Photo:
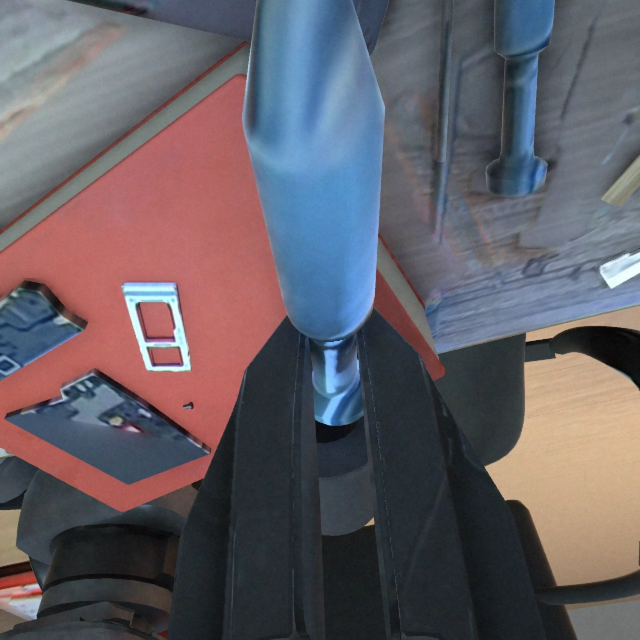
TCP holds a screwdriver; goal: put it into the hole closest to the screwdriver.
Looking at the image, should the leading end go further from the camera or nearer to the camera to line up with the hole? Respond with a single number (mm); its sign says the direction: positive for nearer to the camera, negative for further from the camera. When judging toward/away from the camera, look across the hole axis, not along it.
2

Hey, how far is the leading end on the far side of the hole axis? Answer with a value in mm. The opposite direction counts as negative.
2

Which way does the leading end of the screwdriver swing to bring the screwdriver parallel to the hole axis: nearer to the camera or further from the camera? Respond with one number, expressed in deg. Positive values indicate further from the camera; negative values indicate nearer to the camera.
-6

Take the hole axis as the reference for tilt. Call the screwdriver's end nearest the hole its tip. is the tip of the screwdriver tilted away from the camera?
yes

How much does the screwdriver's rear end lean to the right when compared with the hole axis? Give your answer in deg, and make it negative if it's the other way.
0
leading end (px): [336, 389]
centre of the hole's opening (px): [322, 404]
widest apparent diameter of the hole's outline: 81 px
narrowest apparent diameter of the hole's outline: 74 px
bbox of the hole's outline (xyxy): [282, 369, 363, 443]
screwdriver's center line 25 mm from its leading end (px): [334, 340]
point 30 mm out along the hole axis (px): [312, 333]
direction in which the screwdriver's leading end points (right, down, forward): [0.05, 0.49, 0.87]
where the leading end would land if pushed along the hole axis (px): [337, 393]
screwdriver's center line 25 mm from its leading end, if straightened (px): [331, 329]
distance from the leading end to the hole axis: 4 mm
